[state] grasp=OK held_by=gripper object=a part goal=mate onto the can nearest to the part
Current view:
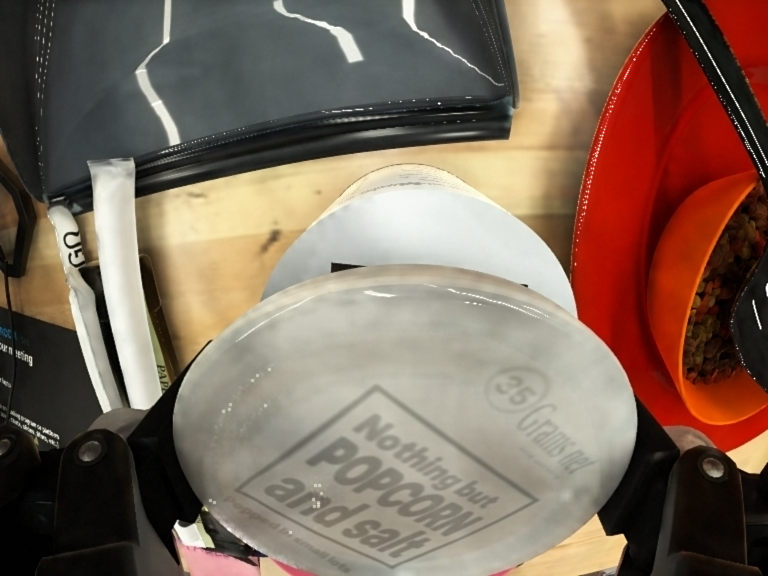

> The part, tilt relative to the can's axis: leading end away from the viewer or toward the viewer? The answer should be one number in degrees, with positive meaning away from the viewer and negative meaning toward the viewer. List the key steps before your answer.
Leading end at (404, 469)
10 mm back along its center line: (403, 517)
If it were straight, that would be at (403, 514)
The difference has a component of 3.3 px away from the viewer
At about 3.64 px/mm, that's 3.3 / 3.64 = 0.9 mm
Its back end leans asin(0.9 / 10) = 5° that way, so its leading end points toward the viewer
Answer: -5
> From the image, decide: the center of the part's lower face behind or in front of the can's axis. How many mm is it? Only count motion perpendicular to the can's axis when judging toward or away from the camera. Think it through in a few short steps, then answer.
Leading end at (404, 469), can at (418, 362)
Gap along the axis ≈ 26.0 mm
Pushed straight on, it lands at (405, 387)
Its miss has a component of 24.7 px away from the viewer
Scale that way ≈ 3.73 px/mm
Offset = 24.7 / 3.73 = 6.6 mm
Answer: behind, 6.6 mm
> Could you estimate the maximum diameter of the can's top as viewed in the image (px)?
325 px
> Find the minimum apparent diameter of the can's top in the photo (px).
286 px
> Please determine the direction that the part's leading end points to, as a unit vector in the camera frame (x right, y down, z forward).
[0.04, -0.43, 0.90]
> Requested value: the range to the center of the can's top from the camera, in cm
8.8 cm
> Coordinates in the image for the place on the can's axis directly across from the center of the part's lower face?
(422, 442)
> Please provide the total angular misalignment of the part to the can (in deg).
5°
